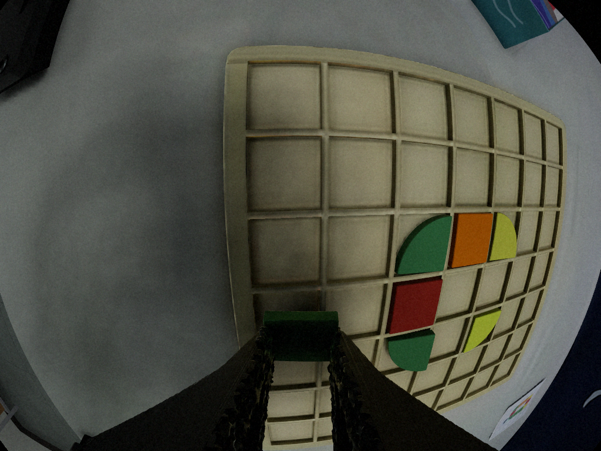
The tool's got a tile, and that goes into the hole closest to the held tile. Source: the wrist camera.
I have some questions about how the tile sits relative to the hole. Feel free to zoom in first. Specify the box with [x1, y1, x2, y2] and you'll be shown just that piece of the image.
[210, 250, 360, 400]
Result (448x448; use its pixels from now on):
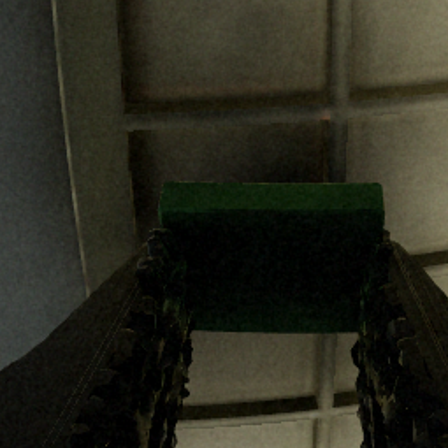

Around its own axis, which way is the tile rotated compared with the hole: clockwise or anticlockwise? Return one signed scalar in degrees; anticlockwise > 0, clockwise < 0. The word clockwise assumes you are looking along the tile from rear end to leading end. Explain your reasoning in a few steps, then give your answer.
Across its leading end, its midline runs from (174, 247) to (376, 249)
Matched to the hole, that would run from (174, 245) to (375, 251)
So it's rolled about 2° anticlockwise
=> +2

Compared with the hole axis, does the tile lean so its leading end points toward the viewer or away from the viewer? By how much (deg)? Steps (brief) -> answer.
If it were straight, the tile would be seen about 36° from end-on
It's seen about 51° from end-on
Its rear end leans 51 - 36 = 15° away from the viewer, so its leading end points toward the viewer
=> 15° toward

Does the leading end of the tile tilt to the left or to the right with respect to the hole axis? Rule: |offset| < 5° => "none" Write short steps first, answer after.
Leading end at (274, 250)
10 mm back along its center line: (271, 313)
If it were straight, that would be at (285, 298)
The difference has a component of 15.6 px to the left
At about 8.5 px/mm, that's 15.6 / 8.5 = 1.8 mm
Its rear end leans asin(1.8 / 10) = 10° that way, so its leading end points to the right
=> Right
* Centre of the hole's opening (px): (230, 212)
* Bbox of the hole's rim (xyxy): [122, 118, 330, 292]
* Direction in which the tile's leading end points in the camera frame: [0.04, -0.45, 0.89]
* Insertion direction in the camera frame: [-0.12, -0.20, 0.97]
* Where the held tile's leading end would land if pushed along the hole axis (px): (265, 209)
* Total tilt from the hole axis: 18°
